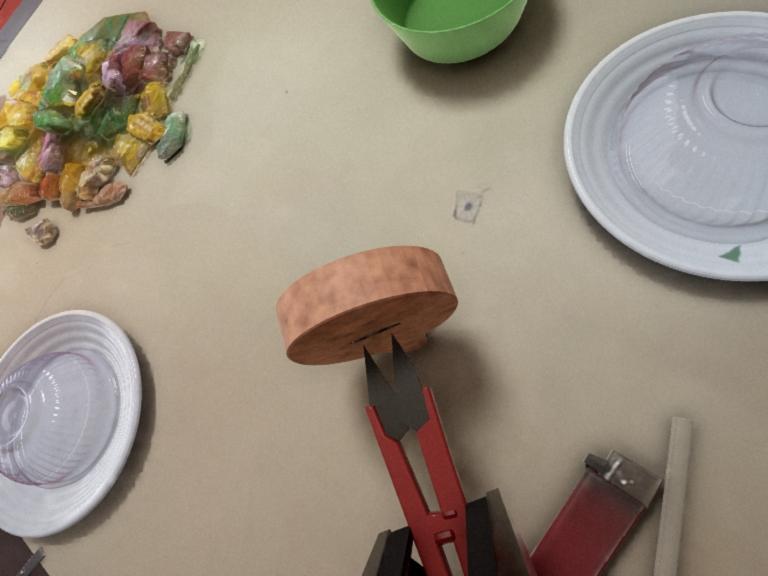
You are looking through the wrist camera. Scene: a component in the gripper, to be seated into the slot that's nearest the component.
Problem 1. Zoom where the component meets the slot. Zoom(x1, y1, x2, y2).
zoom(260, 290, 540, 570)
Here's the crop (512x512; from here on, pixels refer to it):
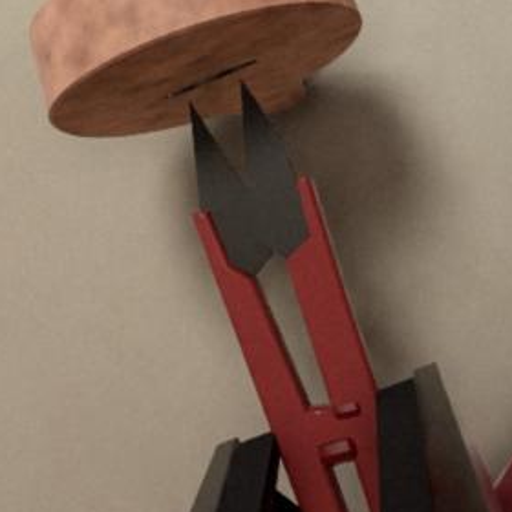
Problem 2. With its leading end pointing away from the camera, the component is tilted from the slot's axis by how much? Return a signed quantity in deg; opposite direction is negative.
-1
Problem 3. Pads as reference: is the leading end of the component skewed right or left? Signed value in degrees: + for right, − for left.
2
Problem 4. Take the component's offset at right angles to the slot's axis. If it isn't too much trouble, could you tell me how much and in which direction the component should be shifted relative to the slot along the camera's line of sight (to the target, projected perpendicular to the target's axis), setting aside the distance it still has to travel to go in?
2.6 mm away from the camera
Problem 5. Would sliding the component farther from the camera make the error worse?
No
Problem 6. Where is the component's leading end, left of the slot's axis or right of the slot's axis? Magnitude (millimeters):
0.2 mm right
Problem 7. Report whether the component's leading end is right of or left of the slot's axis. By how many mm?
0.2 mm right
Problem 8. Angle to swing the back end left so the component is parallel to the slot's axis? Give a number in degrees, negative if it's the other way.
1
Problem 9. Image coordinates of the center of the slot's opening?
[210, 79]
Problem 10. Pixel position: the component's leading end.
[214, 89]
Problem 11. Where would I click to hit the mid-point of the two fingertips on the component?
[348, 467]
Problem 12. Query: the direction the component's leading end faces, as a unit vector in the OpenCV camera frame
[-0.32, -0.88, 0.34]
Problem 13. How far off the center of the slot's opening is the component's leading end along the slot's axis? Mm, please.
3.0 mm
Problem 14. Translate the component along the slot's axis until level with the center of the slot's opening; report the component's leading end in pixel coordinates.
[210, 76]
